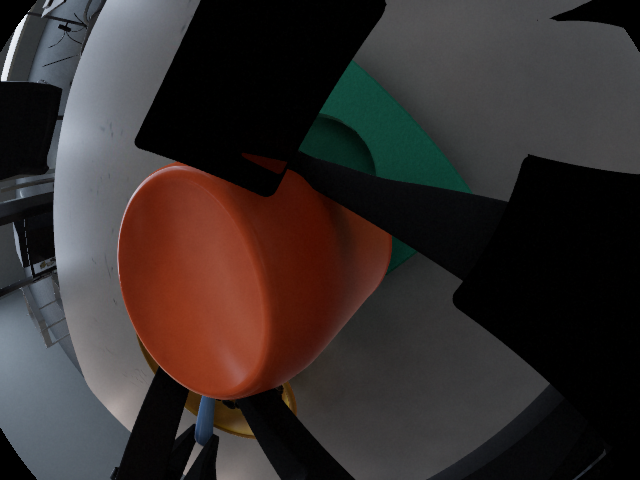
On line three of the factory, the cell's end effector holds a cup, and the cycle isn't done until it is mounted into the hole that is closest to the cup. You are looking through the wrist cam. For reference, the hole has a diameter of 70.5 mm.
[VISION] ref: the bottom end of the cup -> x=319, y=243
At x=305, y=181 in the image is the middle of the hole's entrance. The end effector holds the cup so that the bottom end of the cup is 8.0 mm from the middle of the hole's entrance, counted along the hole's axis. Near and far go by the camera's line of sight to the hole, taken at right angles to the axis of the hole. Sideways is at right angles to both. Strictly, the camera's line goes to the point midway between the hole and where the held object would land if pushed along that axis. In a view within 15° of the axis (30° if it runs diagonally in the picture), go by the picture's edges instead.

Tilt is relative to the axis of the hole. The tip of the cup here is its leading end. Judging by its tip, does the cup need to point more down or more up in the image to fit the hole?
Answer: up
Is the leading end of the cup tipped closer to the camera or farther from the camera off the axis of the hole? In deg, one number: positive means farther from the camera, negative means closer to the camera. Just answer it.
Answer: 0
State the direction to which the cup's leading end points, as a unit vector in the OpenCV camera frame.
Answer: [0.33, -0.10, 0.94]
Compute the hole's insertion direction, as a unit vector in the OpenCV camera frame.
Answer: [0.25, -0.25, 0.94]
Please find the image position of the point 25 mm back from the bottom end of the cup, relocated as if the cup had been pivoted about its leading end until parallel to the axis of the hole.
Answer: x=303, y=259
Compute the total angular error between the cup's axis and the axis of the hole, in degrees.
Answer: 10
